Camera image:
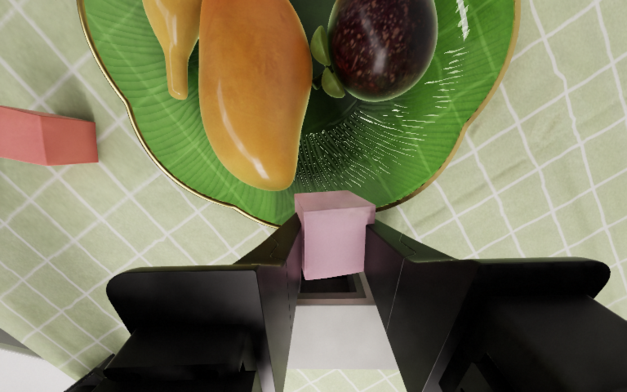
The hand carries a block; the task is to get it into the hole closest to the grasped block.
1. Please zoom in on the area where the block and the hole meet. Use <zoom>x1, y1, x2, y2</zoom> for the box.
<zoom>250, 170, 440, 360</zoom>
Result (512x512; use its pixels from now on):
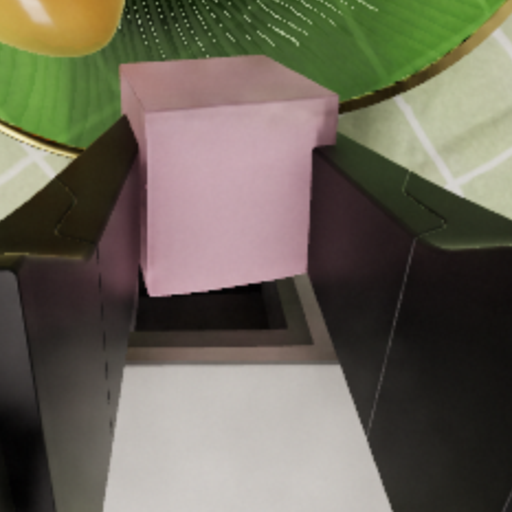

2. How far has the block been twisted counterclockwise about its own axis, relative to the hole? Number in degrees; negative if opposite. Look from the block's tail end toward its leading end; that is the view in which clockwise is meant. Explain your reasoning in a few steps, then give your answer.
Across its leading end, its midline runs from (134, 244) to (288, 225)
Matched to the hole, that would run from (134, 234) to (294, 234)
So it's rolled about 13° counterclockwise
=> 13

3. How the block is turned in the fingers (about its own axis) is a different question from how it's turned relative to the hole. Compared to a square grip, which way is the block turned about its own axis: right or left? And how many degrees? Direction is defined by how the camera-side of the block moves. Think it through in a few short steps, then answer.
Across its leading end, its midline runs from (134, 244) to (288, 225)
Square in the fingers, that would run from (134, 237) to (293, 231)
So it's rolled about 9° right
=> Right, 9 deg

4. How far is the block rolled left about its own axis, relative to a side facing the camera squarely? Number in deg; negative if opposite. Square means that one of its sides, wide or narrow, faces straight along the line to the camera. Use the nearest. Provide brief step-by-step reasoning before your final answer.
Across its leading end, its midline runs from (134, 244) to (288, 225)
Square to the camera, that would run from (135, 232) to (295, 236)
So it's rolled about 16° right
=> -16

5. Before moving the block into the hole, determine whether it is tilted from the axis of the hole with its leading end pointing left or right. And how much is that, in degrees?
Left, 1 deg

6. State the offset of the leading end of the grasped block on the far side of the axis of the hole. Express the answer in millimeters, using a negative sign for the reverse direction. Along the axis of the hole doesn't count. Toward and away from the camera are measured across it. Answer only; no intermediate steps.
-11.7
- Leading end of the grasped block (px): (214, 234)
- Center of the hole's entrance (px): (201, 275)
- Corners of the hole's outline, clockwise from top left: (136, 235), (263, 233), (289, 330), (119, 331)
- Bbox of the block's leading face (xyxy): [125, 188, 328, 301]
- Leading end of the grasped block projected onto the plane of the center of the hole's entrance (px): (214, 309)
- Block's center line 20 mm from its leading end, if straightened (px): (213, 144)
